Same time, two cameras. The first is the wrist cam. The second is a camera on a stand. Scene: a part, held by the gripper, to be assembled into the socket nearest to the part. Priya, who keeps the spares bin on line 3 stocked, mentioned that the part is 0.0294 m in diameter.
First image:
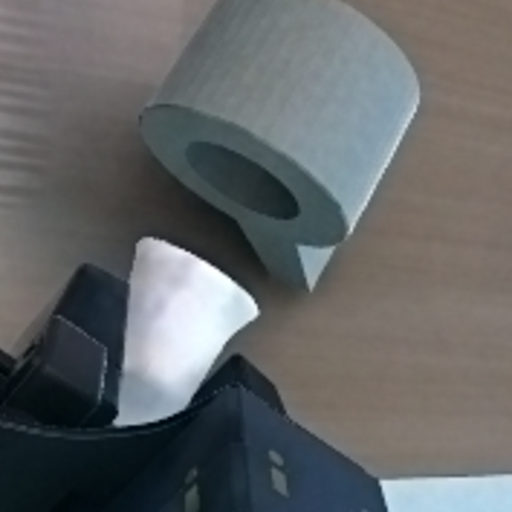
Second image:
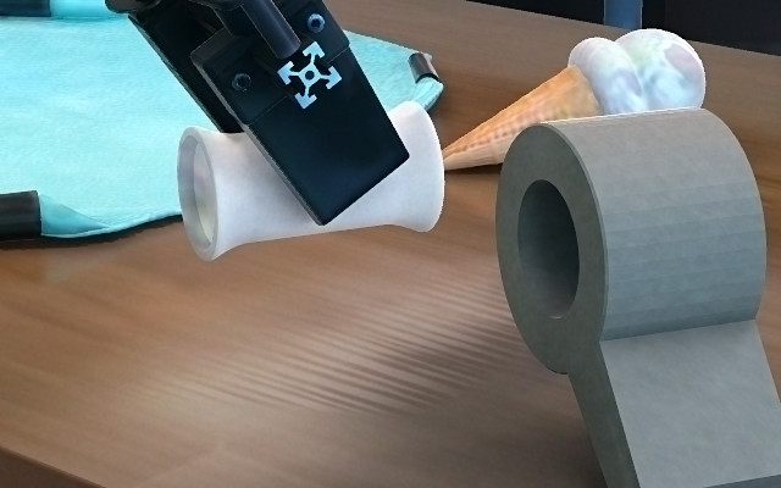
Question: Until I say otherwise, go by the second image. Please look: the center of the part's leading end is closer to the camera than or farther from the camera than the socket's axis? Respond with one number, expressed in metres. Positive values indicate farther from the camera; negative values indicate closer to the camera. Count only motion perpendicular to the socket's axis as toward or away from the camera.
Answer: -0.004

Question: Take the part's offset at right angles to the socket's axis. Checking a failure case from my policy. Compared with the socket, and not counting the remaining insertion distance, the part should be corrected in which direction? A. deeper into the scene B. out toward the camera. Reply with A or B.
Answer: A

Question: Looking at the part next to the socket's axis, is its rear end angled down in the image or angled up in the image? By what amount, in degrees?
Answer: Down, 1°
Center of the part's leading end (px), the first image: (199, 276)
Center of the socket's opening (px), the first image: (241, 181)
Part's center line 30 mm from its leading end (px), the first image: (123, 397)
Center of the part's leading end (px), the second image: (419, 166)
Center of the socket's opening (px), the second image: (547, 249)
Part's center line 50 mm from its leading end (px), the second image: (206, 192)
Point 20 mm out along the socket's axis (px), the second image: (468, 259)
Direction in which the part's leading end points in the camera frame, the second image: [0.93, -0.13, 0.35]
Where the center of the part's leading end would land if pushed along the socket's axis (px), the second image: (543, 152)
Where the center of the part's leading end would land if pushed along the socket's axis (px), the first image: (269, 159)

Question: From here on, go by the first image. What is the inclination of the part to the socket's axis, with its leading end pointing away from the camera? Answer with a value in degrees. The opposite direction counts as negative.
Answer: -1
